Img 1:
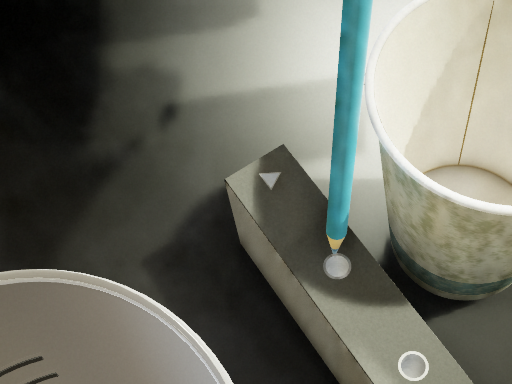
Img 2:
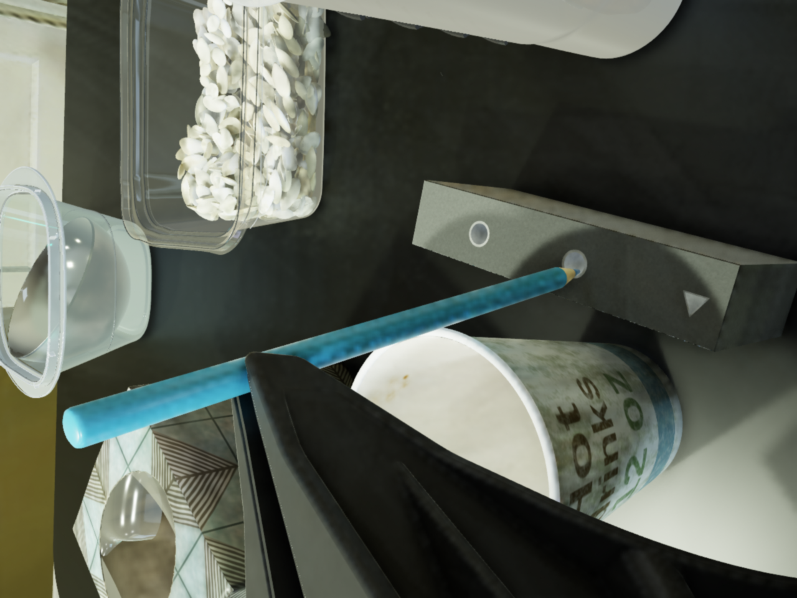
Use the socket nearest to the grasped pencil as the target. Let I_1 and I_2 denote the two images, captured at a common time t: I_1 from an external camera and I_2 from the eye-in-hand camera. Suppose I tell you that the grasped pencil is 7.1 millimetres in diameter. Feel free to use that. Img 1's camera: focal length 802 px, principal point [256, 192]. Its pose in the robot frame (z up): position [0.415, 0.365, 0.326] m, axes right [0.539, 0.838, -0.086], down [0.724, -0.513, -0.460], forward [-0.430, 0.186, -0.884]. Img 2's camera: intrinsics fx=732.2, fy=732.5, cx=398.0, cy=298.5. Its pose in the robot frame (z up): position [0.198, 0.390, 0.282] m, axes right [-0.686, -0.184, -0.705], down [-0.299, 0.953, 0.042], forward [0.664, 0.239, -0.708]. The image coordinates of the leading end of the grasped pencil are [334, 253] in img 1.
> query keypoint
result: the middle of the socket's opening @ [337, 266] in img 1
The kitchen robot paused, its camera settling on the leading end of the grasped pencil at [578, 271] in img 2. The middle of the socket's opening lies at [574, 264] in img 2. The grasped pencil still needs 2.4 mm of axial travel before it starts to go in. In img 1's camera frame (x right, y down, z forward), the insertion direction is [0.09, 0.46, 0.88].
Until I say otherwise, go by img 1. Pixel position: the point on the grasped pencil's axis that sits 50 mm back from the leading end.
[342, 168]
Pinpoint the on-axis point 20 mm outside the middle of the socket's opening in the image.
[337, 243]
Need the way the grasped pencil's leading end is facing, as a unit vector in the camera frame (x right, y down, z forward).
[0.03, 0.58, 0.82]
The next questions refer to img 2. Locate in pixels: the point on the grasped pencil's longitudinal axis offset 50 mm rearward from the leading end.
[495, 297]
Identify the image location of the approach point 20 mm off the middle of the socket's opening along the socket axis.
[541, 264]
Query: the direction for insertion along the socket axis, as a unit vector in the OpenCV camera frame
[0.70, -0.04, 0.71]
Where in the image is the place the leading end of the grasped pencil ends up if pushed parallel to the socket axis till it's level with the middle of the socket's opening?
[582, 271]
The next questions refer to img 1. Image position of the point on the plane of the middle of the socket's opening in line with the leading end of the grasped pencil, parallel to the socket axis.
[334, 255]
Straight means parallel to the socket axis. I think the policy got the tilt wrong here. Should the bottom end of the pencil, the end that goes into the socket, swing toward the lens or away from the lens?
away
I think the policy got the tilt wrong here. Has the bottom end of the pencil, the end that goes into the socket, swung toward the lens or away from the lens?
toward
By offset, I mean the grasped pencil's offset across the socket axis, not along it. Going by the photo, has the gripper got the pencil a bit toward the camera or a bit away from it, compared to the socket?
A bit away from the camera, 3.9 mm.
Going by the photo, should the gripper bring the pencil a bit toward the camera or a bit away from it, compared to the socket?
A bit toward the camera, 3.9 mm.
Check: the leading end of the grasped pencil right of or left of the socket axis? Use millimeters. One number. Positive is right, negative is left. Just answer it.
-1.0
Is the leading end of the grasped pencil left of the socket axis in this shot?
Yes
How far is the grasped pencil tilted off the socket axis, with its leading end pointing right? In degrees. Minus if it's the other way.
-3
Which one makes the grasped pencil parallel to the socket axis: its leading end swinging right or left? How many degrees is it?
Right, 3°
